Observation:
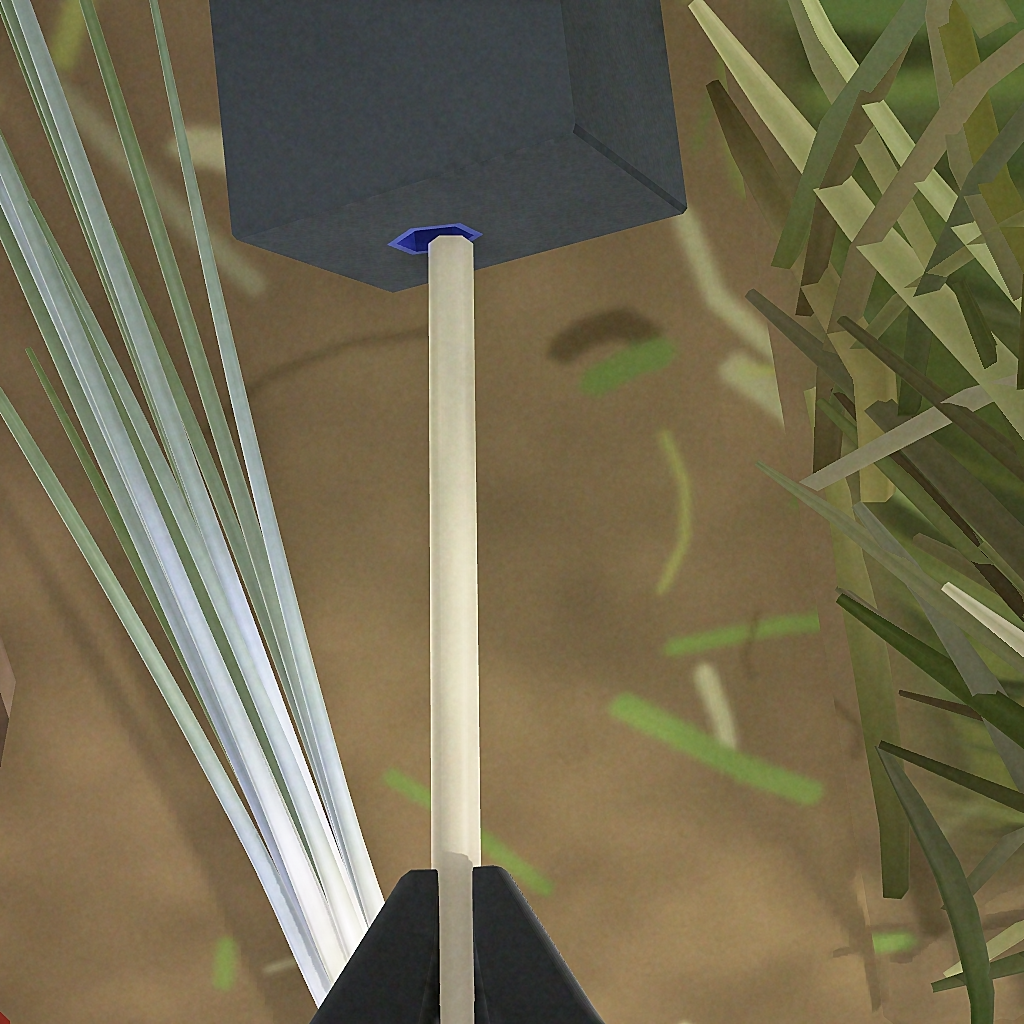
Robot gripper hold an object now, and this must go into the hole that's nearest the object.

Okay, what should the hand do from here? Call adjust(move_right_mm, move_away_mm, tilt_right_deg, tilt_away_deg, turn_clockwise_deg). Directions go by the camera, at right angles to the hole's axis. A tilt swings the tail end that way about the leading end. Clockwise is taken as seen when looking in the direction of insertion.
adjust(-1.6, -0.2, 6, 6, 0)
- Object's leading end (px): [450, 243]
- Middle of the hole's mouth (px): [435, 239]
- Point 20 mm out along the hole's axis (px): [455, 422]
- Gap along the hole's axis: 1 mm
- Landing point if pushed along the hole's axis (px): [450, 238]
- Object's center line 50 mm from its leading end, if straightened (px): [504, 711]
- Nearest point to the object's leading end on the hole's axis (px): [435, 244]
